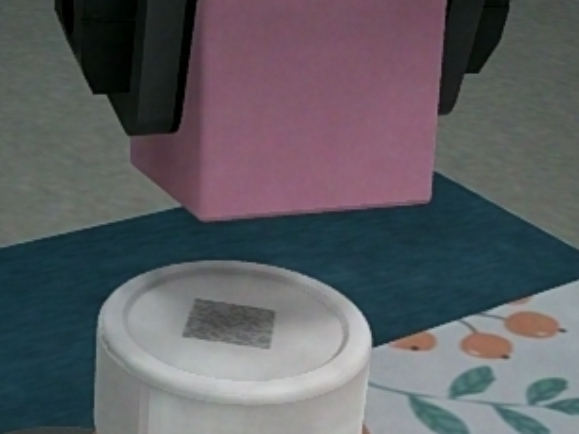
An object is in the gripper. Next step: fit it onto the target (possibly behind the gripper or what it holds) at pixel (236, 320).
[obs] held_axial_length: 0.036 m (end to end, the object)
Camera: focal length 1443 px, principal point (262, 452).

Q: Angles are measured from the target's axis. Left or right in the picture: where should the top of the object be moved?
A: Right
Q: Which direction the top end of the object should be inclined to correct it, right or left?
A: It should be inclined to the right.
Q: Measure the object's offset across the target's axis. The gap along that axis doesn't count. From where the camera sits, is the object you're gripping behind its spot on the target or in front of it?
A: Behind
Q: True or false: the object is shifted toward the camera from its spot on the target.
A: False
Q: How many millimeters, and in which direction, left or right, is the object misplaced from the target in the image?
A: 4.3 mm, right
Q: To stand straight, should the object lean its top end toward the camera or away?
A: toward
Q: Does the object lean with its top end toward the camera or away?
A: away
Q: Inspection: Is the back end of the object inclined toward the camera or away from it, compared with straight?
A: The back end is inclined 9.5° away from the camera.
